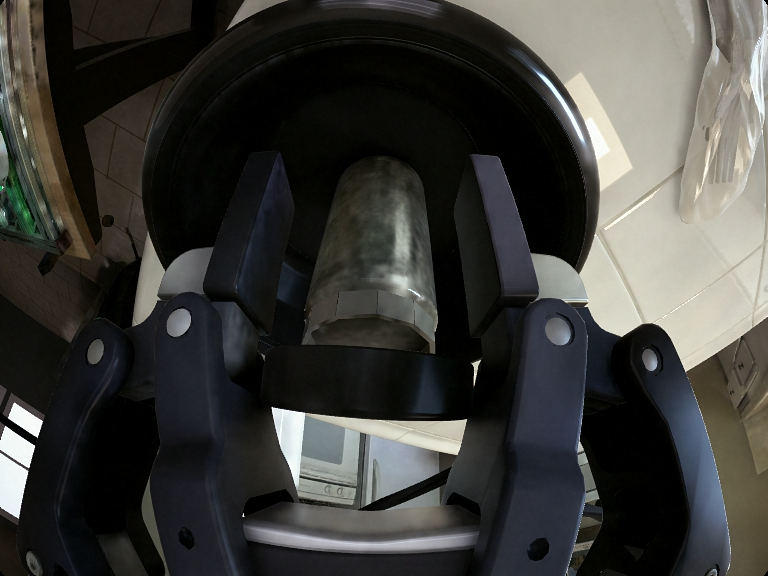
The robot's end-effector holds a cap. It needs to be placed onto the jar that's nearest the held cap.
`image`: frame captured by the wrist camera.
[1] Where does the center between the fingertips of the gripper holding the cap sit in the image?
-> (373, 174)
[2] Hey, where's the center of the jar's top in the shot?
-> (368, 355)
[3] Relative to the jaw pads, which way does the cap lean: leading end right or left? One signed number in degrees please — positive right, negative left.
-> 3
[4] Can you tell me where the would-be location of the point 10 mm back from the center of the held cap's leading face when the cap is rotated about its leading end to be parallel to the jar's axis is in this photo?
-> (366, 407)
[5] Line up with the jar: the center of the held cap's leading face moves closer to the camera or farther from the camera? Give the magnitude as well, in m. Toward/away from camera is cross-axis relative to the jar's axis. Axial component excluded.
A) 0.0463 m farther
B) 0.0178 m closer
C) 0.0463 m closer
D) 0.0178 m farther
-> D
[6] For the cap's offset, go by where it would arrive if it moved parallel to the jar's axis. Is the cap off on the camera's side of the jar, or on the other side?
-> the camera's side
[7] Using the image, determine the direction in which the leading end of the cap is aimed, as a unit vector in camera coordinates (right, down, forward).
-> [0.06, -0.93, 0.35]
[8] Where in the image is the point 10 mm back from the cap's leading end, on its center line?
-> (366, 410)
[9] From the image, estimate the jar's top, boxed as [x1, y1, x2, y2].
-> [301, 313, 435, 384]
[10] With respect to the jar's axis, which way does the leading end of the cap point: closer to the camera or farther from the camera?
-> closer
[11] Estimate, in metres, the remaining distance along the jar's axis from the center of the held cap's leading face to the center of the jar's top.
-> 0.0129 m
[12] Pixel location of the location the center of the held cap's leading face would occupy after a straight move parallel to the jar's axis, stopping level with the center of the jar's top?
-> (372, 317)
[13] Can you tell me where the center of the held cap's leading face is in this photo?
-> (369, 364)
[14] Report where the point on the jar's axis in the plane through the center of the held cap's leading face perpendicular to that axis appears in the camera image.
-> (365, 396)
